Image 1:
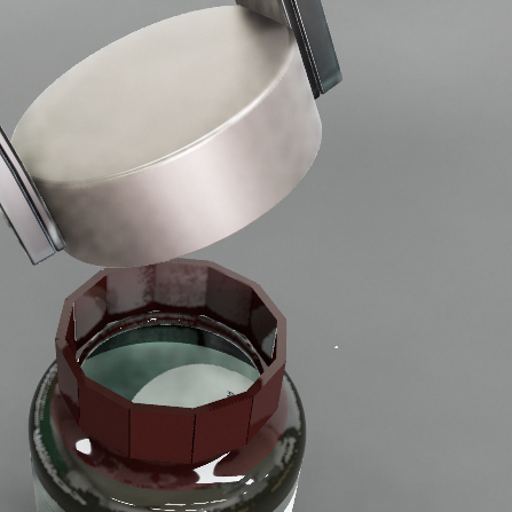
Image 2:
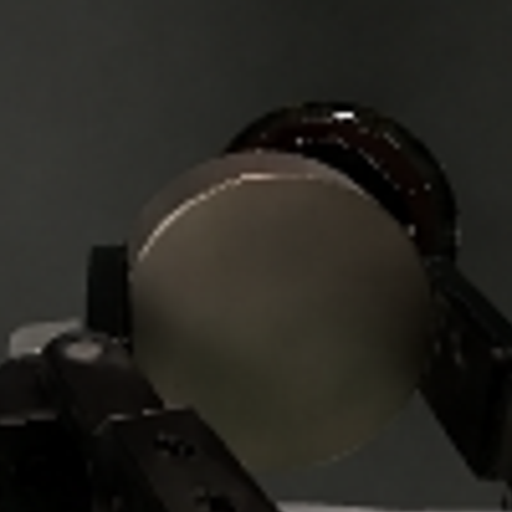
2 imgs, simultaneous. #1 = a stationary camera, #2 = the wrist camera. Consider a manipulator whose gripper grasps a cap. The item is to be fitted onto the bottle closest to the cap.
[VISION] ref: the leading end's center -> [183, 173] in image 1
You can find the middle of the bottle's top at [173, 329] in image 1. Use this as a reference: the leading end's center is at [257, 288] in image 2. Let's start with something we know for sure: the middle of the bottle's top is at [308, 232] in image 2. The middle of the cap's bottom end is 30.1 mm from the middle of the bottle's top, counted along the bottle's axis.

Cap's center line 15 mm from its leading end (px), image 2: [272, 321]
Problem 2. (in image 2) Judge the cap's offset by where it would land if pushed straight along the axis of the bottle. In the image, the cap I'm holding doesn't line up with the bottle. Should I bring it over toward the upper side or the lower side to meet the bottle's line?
upper
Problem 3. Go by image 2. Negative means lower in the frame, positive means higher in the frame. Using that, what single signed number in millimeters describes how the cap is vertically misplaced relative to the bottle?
-9 mm
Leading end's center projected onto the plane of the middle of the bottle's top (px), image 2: [281, 272]
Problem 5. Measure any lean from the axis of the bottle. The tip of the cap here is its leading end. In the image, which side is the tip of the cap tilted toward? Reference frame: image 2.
Left
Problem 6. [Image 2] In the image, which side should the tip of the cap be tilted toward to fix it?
Right
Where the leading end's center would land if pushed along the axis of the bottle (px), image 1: [177, 295]
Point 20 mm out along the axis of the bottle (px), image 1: [177, 251]
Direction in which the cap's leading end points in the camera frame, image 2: [0.02, -0.18, 0.98]
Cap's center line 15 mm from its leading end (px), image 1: [152, 103]
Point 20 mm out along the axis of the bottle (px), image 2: [296, 238]
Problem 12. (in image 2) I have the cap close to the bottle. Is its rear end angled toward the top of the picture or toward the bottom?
Bottom
